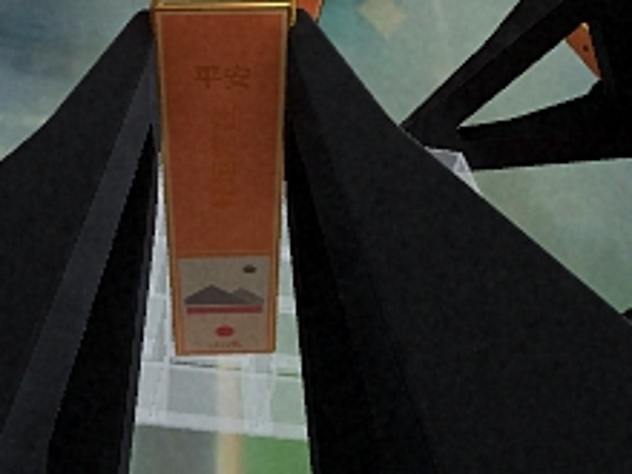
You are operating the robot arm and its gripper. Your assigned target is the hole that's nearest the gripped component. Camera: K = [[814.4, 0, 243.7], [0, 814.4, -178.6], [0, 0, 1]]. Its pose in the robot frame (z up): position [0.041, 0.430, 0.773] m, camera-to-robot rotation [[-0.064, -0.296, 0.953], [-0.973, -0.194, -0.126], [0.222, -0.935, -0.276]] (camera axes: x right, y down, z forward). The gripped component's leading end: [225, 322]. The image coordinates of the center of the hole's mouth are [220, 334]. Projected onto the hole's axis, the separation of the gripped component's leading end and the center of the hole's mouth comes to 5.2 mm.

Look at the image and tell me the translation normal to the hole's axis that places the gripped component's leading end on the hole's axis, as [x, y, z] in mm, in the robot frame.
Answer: [2.1, -0.3, 0.0]

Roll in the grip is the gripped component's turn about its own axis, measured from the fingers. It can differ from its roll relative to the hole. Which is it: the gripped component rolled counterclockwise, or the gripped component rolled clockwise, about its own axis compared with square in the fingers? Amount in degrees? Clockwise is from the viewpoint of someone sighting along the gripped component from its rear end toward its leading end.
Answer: 1° counterclockwise

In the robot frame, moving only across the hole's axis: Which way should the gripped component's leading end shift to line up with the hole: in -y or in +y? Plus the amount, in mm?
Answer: 0.3 mm -y

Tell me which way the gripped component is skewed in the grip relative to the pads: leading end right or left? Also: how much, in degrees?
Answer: 0°

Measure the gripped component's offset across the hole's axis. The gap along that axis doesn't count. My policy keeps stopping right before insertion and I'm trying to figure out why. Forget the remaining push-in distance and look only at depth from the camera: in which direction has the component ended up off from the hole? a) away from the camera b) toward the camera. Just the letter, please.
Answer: b

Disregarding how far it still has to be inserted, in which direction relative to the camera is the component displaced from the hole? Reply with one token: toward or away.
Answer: toward

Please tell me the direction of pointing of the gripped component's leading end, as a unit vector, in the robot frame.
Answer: [0.23, -0.22, -0.95]

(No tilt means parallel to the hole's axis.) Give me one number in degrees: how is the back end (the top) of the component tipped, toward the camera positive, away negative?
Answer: +17°

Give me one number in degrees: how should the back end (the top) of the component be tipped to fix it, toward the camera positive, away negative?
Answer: -17°

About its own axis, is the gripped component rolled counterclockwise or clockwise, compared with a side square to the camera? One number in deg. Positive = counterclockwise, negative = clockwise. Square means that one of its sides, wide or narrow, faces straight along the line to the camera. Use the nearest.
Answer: 0
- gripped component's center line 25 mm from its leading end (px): [224, 238]
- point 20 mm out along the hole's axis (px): [244, 248]
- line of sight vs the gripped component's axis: 28°
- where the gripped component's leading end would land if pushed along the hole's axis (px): [218, 345]
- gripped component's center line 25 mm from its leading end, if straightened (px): [256, 210]
